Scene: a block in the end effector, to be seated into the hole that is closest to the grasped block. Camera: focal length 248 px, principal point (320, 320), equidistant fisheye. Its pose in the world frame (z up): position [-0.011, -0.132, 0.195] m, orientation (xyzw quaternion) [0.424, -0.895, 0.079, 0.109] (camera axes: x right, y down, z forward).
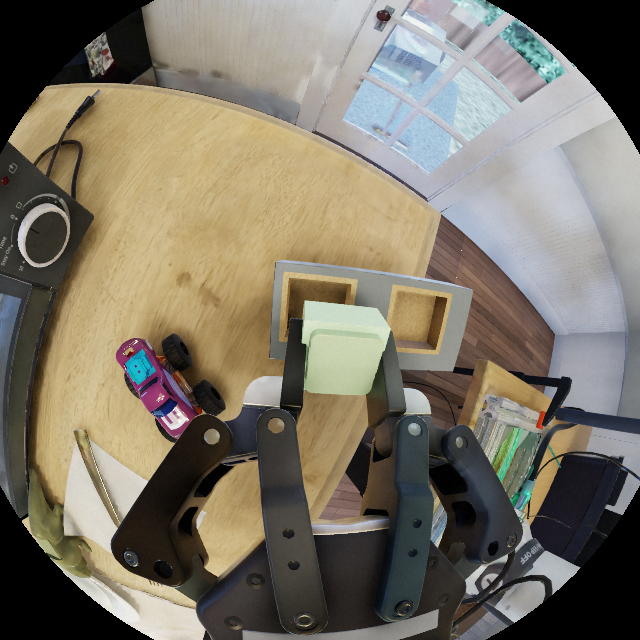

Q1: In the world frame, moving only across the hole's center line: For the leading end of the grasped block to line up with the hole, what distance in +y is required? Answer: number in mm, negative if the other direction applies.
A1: +3
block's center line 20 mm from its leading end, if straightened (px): (340, 354)
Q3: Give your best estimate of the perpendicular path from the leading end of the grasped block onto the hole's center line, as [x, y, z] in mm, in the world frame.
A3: [10.1, 2.7, 0.0]
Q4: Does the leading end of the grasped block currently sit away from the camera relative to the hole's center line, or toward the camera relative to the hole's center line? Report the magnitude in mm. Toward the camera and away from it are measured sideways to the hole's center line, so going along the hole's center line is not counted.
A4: away, 8 mm
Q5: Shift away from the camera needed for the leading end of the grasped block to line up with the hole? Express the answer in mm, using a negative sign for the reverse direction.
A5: -8
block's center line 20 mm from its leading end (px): (341, 362)
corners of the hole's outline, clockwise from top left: (288, 277), (351, 284), (343, 342), (284, 337)
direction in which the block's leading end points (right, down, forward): [-0.06, -0.43, 0.90]
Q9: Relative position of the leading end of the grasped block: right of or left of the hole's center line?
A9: right
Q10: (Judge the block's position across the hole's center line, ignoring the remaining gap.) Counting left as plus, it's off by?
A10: -7 mm
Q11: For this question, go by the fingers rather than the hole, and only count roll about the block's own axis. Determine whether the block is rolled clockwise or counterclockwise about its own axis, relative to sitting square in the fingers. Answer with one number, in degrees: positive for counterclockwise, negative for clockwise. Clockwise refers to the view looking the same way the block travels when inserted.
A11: +1
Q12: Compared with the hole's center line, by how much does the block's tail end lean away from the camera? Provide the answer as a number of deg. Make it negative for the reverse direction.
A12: +10
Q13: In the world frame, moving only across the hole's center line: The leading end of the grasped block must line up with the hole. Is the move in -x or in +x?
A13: +x
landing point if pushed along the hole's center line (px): (332, 323)
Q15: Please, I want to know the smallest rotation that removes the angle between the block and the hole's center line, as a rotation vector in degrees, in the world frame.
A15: [5, 9, -3]
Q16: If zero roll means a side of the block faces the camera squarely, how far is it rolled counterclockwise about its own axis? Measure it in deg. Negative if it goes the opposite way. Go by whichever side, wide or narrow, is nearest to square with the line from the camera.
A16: -21
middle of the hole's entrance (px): (317, 311)
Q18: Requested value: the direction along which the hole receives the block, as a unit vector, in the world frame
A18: [0.10, -0.38, -0.92]
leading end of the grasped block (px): (336, 336)
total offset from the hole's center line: 10 mm
